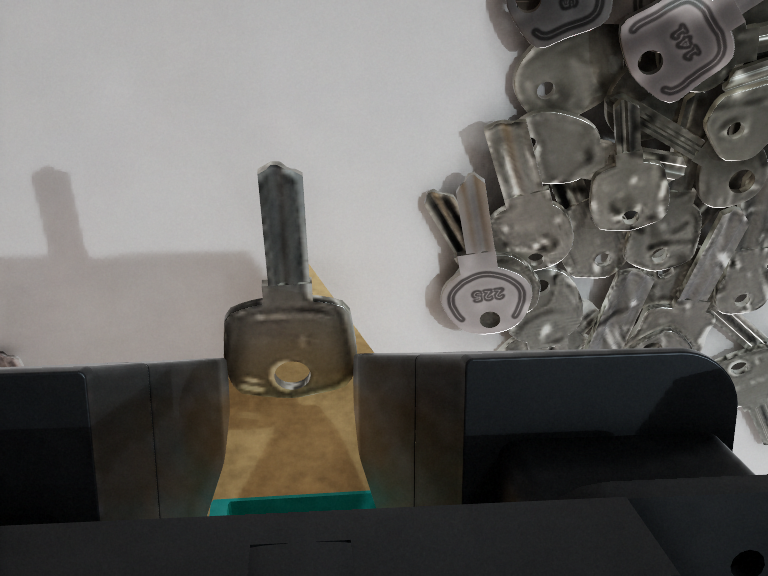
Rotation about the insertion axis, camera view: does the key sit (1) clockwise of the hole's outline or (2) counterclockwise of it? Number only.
2
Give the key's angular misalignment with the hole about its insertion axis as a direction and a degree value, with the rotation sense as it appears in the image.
anticlockwise 1.9 deg
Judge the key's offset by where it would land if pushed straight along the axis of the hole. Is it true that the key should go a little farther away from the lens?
No
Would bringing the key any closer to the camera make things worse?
No
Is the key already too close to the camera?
No
